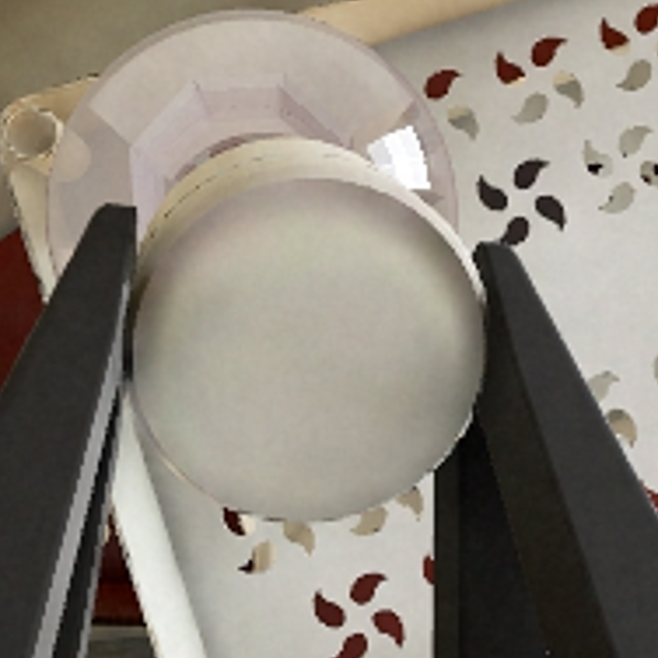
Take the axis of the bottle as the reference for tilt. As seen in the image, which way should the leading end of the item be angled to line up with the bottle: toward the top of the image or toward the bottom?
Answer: bottom
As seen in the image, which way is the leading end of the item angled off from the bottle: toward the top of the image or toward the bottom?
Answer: top
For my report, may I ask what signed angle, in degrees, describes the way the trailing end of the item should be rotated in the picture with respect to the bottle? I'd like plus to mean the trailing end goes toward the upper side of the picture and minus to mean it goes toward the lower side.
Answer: +12.8°
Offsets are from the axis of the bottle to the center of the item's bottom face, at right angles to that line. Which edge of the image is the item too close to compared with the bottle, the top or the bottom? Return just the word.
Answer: bottom
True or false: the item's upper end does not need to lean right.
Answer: true
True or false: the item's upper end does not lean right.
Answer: false
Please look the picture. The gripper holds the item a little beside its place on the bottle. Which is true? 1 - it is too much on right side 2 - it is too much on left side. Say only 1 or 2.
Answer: 1
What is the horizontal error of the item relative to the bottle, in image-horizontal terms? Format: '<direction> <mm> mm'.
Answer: right 4.8 mm
